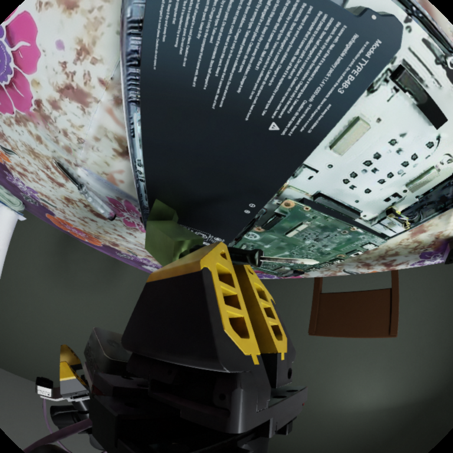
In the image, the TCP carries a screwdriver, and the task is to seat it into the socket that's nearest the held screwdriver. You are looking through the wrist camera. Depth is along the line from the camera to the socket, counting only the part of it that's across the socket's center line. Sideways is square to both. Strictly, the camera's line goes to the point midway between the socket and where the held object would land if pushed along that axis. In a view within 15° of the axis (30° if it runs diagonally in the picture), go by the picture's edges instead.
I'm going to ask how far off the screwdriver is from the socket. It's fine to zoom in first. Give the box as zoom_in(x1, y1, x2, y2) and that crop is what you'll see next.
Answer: zoom_in(130, 200, 230, 300)
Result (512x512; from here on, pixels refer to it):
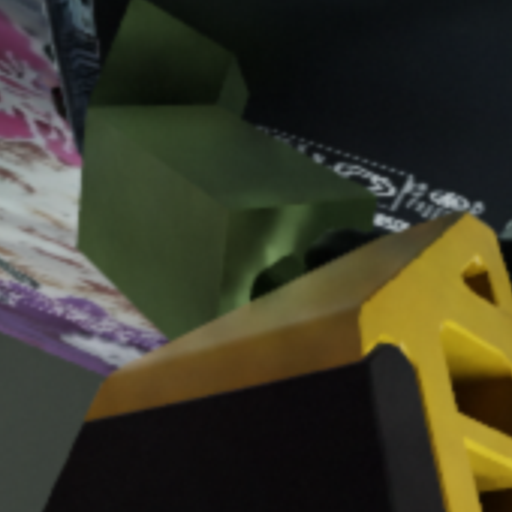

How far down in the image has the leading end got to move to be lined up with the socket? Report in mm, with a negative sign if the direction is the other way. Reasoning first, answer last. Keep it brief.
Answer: Leading end at (323, 266), socket at (285, 294)
Gap along the axis ≈ 3.8 mm
Pushed straight in, it lands at (307, 255)
Its miss has a component of 45.0 px up in the image
Scale that way ≈ 7.7 px/mm
Offset = 45.0 / 7.7 = 5.8 mm
Answer: 5.8

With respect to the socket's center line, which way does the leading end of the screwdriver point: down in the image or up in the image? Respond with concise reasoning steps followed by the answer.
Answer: Leading end at (323, 266)
10 mm back along its center line: (376, 272)
If it were straight, that would be at (371, 298)
The difference has a component of 24.3 px up in the image
At about 8.31 px/mm, that's 24.3 / 8.31 = 2.9 mm
Its rear end leans asin(2.9 / 10) = 17° that way, so its leading end points down in the image
Answer: down
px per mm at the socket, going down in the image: 7.7
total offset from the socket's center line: 5.9 mm
